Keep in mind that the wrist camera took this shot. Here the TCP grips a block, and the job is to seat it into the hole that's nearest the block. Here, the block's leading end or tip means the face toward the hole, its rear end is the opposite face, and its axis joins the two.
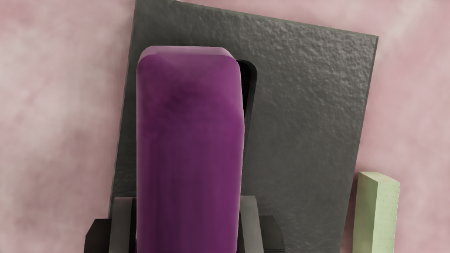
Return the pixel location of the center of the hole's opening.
(198, 156)

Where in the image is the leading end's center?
(184, 148)

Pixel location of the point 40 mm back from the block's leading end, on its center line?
(190, 206)

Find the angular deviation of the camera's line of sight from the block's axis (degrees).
20°

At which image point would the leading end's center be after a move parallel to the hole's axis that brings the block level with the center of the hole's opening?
(183, 144)

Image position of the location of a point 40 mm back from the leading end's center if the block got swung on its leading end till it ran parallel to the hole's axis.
(193, 176)

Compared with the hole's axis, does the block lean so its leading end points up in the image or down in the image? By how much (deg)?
up, 10°

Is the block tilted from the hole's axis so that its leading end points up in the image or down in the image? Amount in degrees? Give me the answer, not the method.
up, 10°

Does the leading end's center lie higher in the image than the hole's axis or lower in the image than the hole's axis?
higher

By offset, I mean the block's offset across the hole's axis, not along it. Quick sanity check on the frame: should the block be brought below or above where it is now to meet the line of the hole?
Below

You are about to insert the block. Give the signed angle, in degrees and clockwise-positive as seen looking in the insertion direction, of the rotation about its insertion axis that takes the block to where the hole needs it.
+7°

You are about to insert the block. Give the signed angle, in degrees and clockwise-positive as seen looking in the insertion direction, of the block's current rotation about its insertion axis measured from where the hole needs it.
-7°

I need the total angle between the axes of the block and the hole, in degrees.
10°
